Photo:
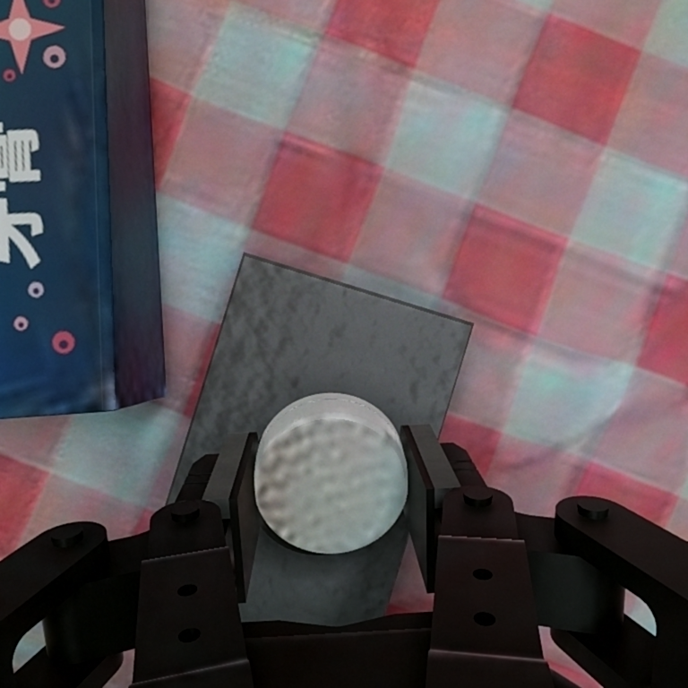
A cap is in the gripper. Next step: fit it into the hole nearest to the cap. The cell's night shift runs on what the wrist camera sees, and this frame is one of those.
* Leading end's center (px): [330, 461]
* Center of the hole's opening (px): [318, 482]
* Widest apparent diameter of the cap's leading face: 146 px
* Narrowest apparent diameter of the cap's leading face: 133 px
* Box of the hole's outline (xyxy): [245, 409, 390, 555]
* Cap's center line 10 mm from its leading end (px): [331, 480]
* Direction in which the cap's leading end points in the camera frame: [-0.04, -0.27, 0.96]
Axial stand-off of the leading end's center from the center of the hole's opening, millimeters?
Unclear from nearly end-on: about 6 to 25 mm. A side view would help.
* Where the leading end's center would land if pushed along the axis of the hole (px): [331, 449]
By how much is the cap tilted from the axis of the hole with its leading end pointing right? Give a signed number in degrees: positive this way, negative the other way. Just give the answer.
-2
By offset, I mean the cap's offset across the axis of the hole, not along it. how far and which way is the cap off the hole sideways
3.6 mm right
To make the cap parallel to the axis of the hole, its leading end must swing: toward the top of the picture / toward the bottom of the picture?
Down
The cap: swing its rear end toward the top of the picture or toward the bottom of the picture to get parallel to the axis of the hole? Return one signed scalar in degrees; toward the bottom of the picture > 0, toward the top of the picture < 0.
-16
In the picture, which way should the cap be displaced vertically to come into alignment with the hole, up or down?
Down
